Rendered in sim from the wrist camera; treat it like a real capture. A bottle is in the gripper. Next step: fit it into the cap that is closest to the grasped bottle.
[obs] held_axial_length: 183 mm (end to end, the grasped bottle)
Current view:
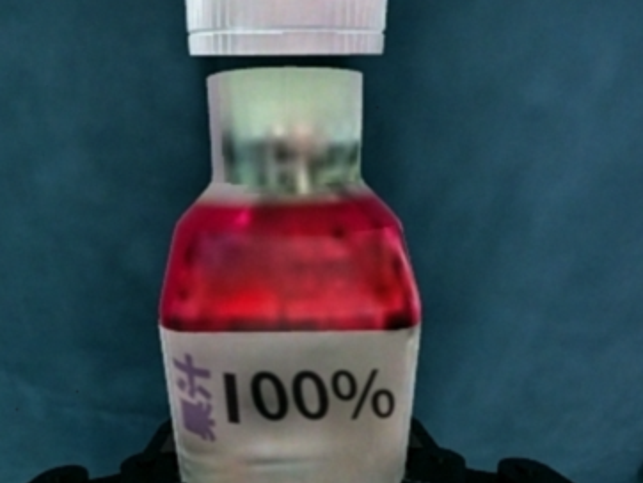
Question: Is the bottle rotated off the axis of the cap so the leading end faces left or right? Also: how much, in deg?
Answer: 1.5° left

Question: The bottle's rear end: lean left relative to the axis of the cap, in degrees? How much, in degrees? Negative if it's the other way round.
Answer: -1.5

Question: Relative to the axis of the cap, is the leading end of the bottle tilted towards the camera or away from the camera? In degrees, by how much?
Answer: 7.3° away

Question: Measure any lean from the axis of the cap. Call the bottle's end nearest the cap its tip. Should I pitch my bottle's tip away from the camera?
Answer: No.
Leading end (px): x=284, y=76
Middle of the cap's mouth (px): x=285, y=53
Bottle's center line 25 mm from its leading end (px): x=286, y=195
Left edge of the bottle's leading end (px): x=207, y=78
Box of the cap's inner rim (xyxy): [200, 53, 371, 53]
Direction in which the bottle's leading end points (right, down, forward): [-0.02, -0.91, -0.42]
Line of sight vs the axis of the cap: 89.8°
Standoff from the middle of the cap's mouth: 4.2 mm
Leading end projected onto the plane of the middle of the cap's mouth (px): x=284, y=53
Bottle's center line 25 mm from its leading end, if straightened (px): x=283, y=193
